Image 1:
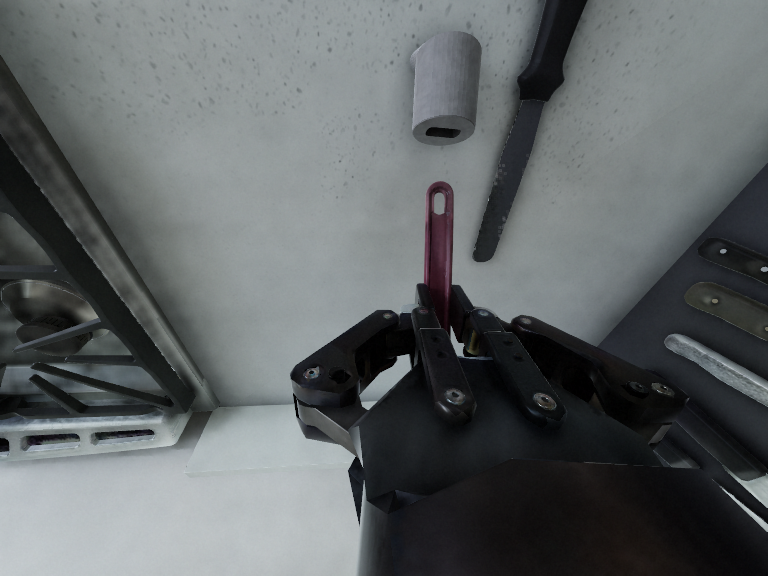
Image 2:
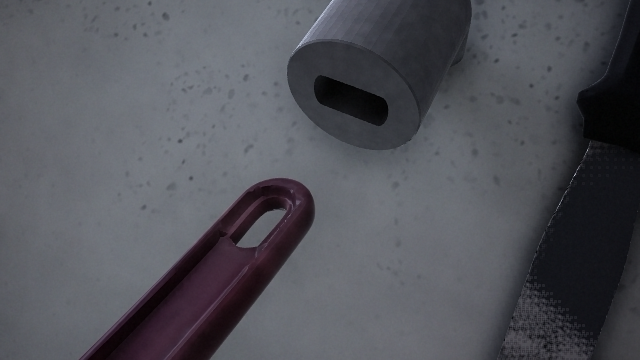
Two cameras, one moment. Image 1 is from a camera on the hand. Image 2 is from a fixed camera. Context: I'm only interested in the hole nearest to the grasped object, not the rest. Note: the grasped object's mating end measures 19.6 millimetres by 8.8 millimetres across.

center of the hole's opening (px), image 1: [442, 132]
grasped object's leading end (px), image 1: [439, 182]
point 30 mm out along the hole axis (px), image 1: [439, 178]
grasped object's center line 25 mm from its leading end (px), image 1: [439, 215]
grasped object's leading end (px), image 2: [296, 188]
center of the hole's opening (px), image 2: [350, 100]
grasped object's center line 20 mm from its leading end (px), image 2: [253, 238]
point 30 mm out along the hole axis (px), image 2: [301, 179]
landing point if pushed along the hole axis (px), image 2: [350, 100]
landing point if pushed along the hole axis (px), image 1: [442, 132]
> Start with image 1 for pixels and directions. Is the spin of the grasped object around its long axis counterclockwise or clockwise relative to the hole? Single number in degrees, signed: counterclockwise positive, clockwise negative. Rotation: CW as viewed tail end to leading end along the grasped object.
13
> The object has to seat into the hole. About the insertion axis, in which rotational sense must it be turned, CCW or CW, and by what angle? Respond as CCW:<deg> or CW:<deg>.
CW:13
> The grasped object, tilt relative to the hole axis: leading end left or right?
left
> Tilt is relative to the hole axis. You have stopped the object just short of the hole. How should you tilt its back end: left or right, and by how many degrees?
Left, 3°
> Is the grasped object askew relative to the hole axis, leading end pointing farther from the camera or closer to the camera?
farther
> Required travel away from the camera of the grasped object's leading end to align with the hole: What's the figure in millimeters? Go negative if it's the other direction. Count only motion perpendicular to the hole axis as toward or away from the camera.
0
